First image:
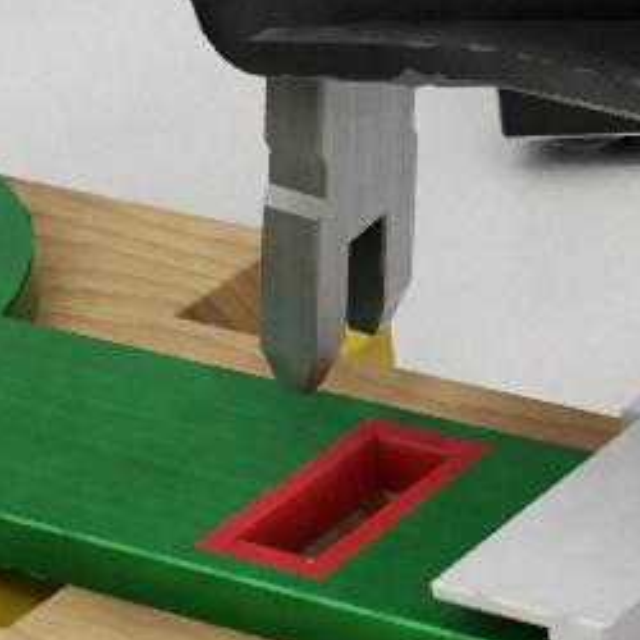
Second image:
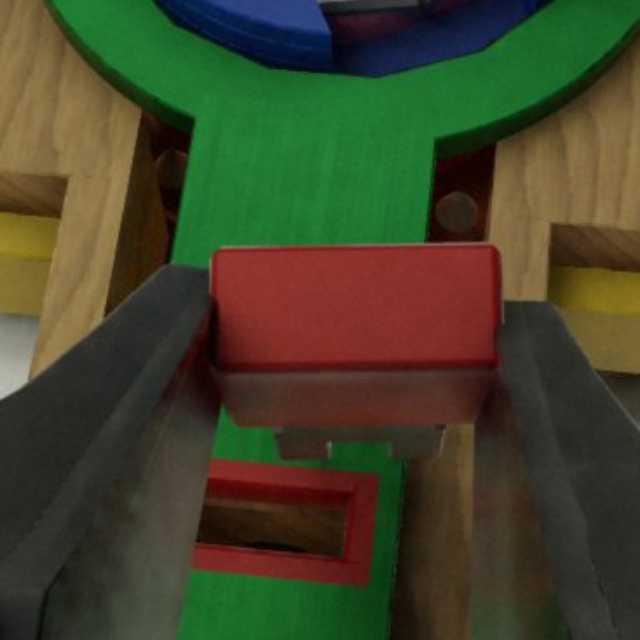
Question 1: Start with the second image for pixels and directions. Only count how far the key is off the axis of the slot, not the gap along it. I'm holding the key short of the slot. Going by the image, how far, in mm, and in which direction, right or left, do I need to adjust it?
10.5 mm, left
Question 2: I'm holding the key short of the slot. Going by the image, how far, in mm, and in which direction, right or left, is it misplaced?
10.5 mm, right
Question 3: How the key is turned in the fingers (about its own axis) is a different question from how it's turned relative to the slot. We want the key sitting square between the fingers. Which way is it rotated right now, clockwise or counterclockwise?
Right now it's rotated counterclockwise, by 7°.
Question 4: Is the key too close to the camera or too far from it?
Too far
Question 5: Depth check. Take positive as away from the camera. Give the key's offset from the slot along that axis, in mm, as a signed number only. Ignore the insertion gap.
+5.2
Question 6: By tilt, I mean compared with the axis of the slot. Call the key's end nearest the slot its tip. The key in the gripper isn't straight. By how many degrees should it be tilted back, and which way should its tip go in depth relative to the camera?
9°, tip toward the camera
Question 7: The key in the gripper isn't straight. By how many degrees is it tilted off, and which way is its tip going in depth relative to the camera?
9°, tip away from the camera
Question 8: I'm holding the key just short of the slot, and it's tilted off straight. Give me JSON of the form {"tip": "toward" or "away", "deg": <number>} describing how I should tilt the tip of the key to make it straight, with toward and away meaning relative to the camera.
{"tip": "toward", "deg": 9}
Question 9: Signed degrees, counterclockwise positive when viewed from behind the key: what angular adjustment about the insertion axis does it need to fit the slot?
-7
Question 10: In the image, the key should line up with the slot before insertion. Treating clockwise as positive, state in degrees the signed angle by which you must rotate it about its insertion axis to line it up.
+7°
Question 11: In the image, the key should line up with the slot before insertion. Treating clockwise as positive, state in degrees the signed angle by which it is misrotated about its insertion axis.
-7°
